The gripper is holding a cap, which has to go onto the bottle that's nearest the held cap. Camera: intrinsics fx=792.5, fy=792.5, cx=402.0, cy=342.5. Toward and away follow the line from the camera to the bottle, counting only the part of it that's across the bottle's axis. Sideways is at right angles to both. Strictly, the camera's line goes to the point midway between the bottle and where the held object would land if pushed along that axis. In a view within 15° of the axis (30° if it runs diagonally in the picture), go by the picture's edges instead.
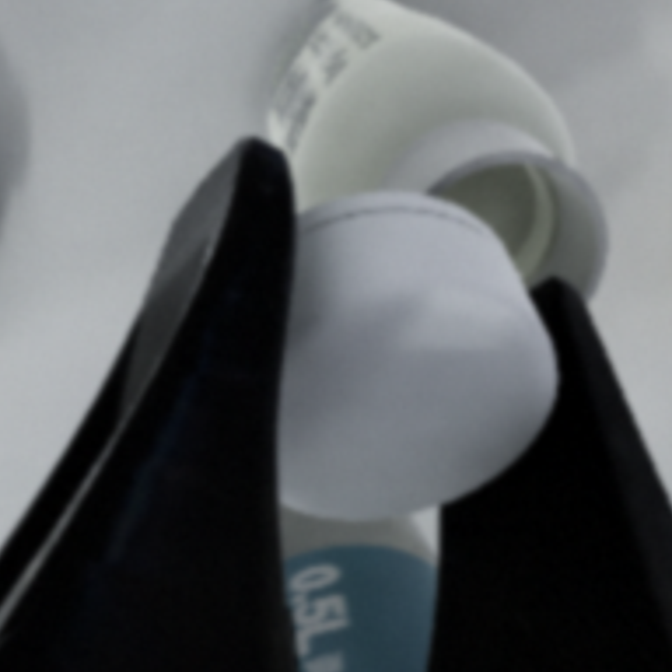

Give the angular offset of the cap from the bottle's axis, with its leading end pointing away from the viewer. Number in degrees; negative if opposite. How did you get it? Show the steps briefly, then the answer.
Leading end at (371, 323)
10 mm back along its center line: (387, 376)
If it were straight, that would be at (385, 359)
The difference has a component of 16.5 px away from the viewer
At about 7.27 px/mm, that's 16.5 / 7.27 = 2.3 mm
Its tail end leans asin(2.3 / 10) = 13° that way, so its leading end points toward the viewer
Answer: -13

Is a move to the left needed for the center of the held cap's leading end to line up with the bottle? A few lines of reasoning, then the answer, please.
Leading end at (371, 323), bottle at (503, 262)
Gap along the axis ≈ 14.5 mm
Pushed straight on, it lands at (355, 280)
Its miss has a component of 135.7 px to the left
Scale that way ≈ 6.81 px/mm
Offset = 135.7 / 6.81 = 19.9 mm
Answer: no
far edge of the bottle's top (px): (548, 343)
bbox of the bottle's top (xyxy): [394, 151, 608, 360]
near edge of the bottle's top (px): (452, 168)
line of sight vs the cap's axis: 42°
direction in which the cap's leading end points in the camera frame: [-0.22, -0.66, 0.72]
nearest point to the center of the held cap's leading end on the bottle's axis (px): (536, 301)
